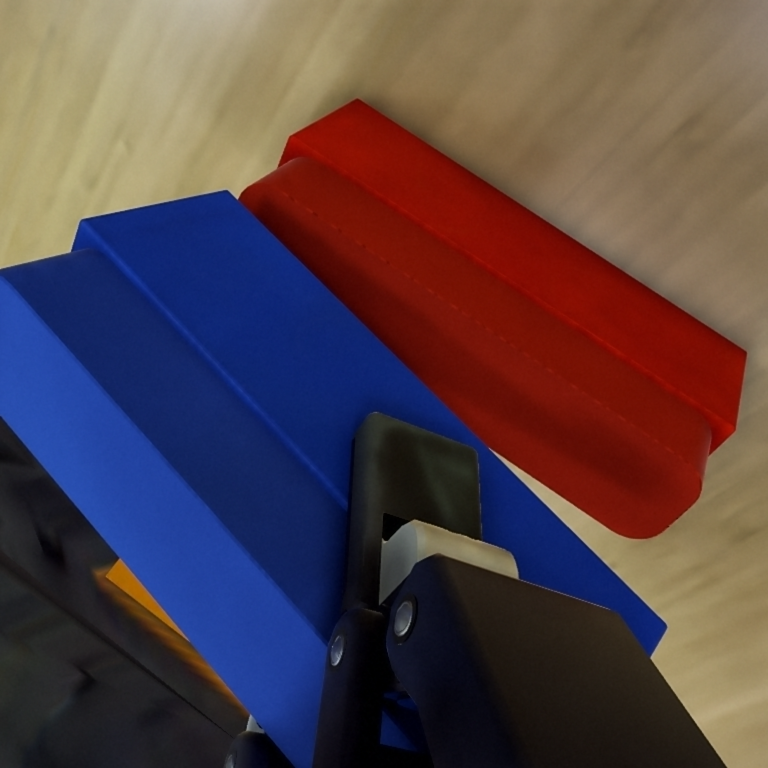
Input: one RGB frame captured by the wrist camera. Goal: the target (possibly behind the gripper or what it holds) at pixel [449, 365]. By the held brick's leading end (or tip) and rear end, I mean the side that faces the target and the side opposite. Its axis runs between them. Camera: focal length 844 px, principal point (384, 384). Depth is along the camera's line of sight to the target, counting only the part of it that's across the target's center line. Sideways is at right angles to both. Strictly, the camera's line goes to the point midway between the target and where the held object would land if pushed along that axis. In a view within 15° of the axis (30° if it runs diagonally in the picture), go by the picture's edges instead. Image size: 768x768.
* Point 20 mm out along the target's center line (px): (416, 411)
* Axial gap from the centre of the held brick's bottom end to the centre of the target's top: 23.8 mm
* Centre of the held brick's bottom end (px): (393, 436)
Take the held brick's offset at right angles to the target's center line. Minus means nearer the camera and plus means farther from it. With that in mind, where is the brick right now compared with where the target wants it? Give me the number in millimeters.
+6.0 mm
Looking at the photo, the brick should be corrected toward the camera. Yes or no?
Yes
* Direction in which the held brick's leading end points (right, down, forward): [0.57, -0.32, 0.76]
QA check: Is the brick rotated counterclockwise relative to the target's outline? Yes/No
No
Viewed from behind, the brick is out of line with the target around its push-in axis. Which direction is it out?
Clockwise
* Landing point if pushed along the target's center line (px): (434, 380)
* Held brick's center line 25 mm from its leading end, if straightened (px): (341, 508)
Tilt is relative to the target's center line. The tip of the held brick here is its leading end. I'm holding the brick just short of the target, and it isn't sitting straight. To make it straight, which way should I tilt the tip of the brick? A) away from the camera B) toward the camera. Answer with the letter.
B
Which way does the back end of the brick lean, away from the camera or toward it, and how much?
Toward the camera, 2 degrees.
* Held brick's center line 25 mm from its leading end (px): (319, 484)
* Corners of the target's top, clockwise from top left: (247, 167), (720, 482), (641, 554), (213, 263)
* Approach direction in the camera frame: [0.40, -0.50, 0.77]
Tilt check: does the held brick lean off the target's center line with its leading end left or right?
Right
